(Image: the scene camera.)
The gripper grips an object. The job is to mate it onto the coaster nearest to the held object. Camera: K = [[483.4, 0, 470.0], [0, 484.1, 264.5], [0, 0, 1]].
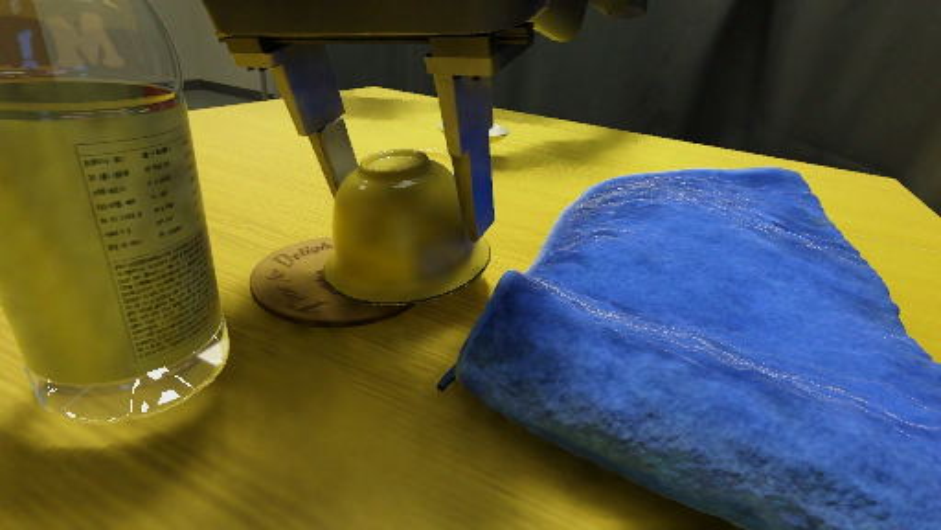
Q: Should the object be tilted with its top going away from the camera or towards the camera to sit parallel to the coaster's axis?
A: Away

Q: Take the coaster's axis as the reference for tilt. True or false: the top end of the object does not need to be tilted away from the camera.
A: False

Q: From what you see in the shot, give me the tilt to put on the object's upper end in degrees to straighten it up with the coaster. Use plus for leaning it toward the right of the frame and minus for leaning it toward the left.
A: 9°

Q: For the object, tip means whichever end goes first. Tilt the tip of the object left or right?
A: Left

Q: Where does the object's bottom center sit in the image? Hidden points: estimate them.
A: (408, 258)

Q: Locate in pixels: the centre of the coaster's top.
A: (343, 271)

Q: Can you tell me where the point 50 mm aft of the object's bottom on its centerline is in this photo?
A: (395, 171)

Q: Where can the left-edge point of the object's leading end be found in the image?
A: (324, 269)

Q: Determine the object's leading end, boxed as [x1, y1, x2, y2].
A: [323, 222, 491, 306]

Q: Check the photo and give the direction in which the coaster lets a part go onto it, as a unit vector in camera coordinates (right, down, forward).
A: [-0.09, 0.88, 0.46]

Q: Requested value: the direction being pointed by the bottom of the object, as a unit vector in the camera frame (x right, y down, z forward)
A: [0.06, 0.86, 0.51]

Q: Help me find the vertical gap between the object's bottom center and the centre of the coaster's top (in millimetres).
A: 10 mm

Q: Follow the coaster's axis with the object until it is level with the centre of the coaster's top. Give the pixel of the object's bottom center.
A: (407, 273)

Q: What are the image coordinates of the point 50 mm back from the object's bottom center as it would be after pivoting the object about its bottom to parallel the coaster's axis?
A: (411, 169)
